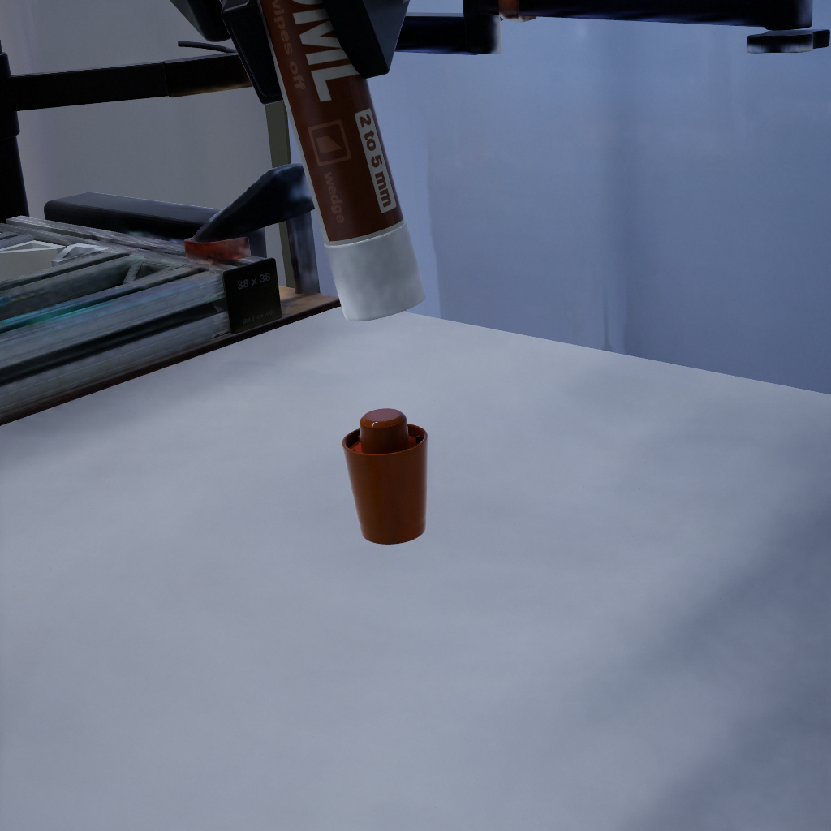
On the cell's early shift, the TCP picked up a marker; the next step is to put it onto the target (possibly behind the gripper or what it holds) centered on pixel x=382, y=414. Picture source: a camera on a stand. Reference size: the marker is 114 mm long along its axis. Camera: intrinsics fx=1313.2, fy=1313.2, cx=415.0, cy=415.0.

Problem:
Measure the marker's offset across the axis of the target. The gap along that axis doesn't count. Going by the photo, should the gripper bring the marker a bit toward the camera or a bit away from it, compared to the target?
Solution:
A bit toward the camera, 1.2 mm.
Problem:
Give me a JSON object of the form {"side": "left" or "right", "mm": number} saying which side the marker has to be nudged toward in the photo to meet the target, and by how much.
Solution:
{"side": "left", "mm": 2.9}
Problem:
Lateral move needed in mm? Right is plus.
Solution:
-2.9 mm
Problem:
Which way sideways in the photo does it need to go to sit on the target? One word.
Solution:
left
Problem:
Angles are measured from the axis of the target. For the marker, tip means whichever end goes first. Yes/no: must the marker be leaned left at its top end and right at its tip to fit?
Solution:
no
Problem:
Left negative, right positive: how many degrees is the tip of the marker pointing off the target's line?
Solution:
10°
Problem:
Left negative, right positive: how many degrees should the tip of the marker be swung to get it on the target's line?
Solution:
-10°
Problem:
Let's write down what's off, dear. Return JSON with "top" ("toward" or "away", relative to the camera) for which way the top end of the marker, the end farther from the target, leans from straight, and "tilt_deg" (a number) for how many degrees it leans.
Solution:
{"top": "away", "tilt_deg": 3}
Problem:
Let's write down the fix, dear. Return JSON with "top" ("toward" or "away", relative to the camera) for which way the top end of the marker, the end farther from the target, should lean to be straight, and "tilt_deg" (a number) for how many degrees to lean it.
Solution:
{"top": "toward", "tilt_deg": 3}
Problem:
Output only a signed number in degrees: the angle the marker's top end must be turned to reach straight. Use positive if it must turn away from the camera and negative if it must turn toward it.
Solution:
-3
